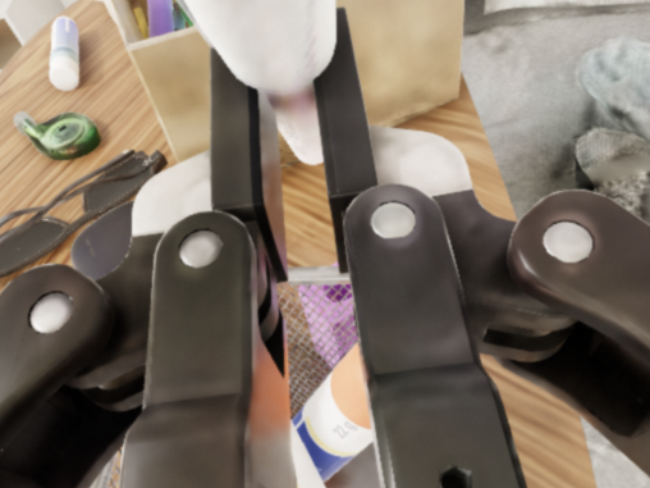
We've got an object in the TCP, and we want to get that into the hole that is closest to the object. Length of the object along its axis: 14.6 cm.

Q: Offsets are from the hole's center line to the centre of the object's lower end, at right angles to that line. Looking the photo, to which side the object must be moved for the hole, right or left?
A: Left

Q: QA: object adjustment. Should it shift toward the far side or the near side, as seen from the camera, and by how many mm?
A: Near side, 2 mm

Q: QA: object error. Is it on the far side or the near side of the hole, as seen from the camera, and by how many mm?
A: Far side, 2 mm

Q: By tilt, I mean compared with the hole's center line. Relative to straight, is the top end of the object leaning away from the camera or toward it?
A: It leans 43 degrees toward the camera.

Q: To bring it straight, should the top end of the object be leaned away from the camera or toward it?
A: Lean it 43 degrees away from the camera.

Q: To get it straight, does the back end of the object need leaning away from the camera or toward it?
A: Away from the camera
